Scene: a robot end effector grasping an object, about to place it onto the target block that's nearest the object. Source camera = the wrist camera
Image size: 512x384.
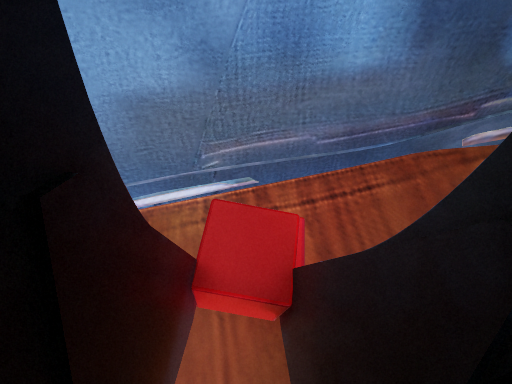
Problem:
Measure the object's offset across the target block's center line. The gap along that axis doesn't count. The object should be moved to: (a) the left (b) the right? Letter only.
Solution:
b
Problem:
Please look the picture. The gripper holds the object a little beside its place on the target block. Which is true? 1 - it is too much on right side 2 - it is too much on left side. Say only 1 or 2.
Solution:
2
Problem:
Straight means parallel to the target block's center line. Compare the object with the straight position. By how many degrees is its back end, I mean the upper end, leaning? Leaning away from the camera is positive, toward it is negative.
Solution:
-5°
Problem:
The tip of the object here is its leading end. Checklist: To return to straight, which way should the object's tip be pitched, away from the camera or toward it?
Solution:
The tip should be pitched 5° toward the camera.
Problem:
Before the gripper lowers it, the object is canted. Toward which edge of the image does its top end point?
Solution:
Right
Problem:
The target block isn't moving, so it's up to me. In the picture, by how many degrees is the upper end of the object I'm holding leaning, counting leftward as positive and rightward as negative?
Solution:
-9°
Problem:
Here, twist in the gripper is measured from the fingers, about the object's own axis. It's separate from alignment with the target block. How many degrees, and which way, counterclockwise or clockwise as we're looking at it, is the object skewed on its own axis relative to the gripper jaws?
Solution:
5 degrees clockwise
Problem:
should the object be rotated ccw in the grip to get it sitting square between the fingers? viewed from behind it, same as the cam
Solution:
yes
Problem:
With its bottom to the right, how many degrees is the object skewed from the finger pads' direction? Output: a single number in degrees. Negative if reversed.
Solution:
0
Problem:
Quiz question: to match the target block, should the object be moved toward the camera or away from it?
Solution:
Away from it
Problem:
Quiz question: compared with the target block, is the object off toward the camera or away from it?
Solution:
Toward it
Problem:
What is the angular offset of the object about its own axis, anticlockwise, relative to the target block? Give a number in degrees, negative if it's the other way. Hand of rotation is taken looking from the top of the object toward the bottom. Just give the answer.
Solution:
-4
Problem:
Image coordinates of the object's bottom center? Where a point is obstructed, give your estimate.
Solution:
(242, 273)
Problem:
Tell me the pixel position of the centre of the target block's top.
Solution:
(272, 243)
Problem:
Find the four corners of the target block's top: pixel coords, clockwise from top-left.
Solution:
(243, 213), (305, 216), (305, 278), (235, 274)
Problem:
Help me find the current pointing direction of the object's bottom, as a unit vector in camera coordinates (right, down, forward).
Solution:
[-0.11, 0.49, 0.86]
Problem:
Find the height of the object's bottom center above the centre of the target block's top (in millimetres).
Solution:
14 mm
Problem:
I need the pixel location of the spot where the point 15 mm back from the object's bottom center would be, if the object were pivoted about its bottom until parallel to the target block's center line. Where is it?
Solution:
(237, 259)
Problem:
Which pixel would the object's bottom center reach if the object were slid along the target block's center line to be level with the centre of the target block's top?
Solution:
(245, 284)
